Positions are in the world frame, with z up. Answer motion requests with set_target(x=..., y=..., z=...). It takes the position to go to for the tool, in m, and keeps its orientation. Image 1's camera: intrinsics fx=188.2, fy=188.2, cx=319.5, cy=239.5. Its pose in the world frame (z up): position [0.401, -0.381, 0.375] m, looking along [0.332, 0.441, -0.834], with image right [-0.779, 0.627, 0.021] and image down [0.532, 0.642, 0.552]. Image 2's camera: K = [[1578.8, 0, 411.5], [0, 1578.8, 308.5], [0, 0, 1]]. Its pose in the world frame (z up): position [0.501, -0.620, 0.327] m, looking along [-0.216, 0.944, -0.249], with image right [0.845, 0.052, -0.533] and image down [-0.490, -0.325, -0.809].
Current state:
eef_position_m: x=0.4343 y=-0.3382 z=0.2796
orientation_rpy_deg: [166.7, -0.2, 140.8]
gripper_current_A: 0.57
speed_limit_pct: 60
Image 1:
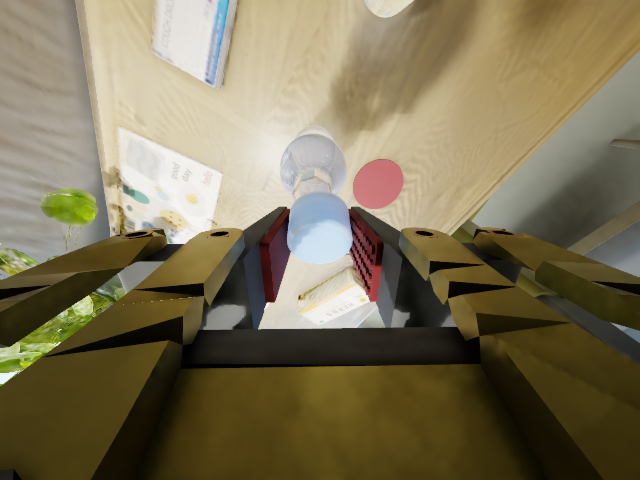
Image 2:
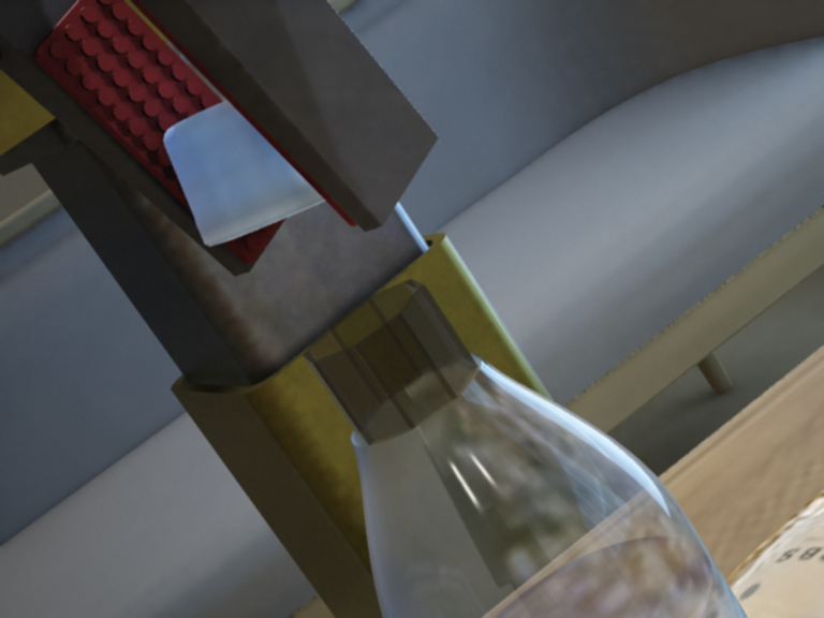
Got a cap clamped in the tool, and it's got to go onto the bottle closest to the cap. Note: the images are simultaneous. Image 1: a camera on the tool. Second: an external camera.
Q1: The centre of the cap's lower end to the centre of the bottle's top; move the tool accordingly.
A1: set_target(x=0.4360, y=-0.3421, z=0.2565)
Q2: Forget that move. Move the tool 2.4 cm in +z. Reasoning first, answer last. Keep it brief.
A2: Now at x=0.4343 y=-0.3382 z=0.2796
Move by x=0.0000 y=0.0000 z=0.0240
x: 0.4343 + 0.0000 = 0.4343
y: -0.3382 + 0.0000 = -0.3382
z: 0.2796 + 0.0240 = 0.3036
Answer: set_target(x=0.4343, y=-0.3382, z=0.3036)
